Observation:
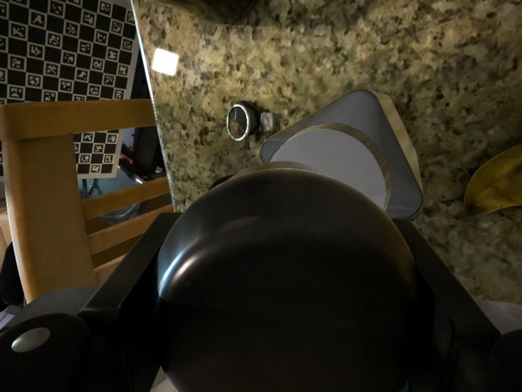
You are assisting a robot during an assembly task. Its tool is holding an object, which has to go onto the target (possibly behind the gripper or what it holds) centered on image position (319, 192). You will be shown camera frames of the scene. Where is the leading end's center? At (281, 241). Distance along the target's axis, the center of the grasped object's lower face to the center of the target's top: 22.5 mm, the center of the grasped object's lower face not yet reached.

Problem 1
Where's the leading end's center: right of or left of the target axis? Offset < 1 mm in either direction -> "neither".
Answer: left

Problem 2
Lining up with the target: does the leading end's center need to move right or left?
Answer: right

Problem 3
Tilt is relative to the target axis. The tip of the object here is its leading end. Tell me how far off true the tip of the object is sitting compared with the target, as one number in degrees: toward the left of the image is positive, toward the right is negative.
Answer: 20°

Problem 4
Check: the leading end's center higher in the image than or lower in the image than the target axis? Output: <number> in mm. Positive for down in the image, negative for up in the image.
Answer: 9
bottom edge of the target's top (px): (316, 249)
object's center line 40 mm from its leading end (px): (281, 340)
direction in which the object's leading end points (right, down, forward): [0.06, -0.28, 0.96]
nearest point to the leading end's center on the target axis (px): (299, 213)
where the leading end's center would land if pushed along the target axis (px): (303, 216)
